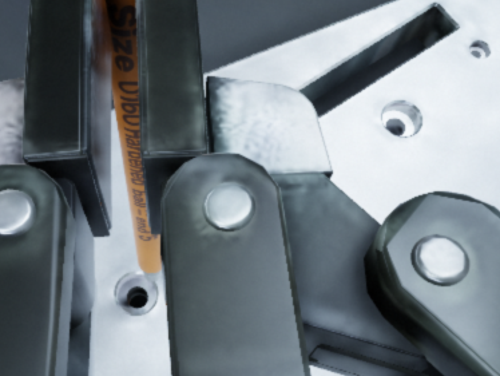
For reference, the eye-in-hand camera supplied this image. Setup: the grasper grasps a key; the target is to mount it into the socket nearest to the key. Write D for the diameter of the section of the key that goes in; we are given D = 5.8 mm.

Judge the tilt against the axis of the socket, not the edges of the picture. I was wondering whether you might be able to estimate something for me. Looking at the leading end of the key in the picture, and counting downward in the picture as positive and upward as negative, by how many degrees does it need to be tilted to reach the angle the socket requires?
-8.0°
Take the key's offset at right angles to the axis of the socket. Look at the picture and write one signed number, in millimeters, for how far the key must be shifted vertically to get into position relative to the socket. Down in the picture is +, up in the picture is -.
+4.7 mm
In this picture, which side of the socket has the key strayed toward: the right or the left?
It has strayed toward the right.
